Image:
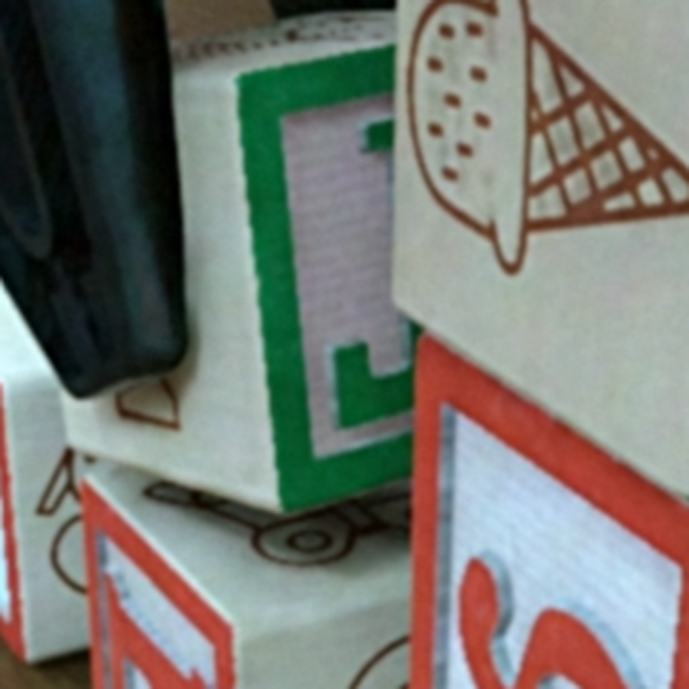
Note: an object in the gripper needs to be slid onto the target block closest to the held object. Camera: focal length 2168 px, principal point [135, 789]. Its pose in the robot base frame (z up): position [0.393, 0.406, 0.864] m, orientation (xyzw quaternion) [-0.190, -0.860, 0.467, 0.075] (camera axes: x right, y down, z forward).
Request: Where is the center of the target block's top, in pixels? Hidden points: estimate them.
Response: [322, 499]
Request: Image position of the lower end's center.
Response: [325, 440]
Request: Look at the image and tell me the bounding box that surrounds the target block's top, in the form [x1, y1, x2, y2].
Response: [74, 394, 591, 625]
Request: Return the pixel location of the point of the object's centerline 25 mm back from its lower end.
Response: [293, 105]
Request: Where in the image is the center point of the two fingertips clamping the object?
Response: [327, 310]
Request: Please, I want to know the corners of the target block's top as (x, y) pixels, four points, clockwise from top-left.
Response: [74, 469], [398, 394], [591, 531], [230, 625]
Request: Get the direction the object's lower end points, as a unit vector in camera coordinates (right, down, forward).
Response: [0.13, 0.91, 0.39]
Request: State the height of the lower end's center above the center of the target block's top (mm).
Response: 5.4 mm
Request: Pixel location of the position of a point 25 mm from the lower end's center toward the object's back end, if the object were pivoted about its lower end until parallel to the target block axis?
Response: [325, 115]
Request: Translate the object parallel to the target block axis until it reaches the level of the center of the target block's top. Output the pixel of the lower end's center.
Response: [325, 503]
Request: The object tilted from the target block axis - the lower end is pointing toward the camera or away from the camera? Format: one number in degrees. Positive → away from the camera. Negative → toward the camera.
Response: -10
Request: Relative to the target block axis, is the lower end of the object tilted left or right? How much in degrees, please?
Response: Right, 5°
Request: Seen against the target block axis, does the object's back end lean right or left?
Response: Left
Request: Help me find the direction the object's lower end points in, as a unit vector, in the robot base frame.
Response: [0.00, 0.20, -0.98]
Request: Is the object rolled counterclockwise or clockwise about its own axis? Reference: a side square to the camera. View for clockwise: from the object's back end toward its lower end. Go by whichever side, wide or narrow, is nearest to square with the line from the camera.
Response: Counterclockwise
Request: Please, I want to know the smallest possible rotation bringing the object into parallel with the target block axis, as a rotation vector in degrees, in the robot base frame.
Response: [-11, 0, 0]
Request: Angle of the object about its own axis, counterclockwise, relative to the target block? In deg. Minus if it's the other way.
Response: 9
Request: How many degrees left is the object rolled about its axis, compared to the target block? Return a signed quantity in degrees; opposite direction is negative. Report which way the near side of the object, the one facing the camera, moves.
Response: -9
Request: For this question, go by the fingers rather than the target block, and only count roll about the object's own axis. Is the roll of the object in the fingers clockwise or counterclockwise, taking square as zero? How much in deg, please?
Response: Counterclockwise, 6°
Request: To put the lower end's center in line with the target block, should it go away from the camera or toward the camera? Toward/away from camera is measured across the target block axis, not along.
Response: Away
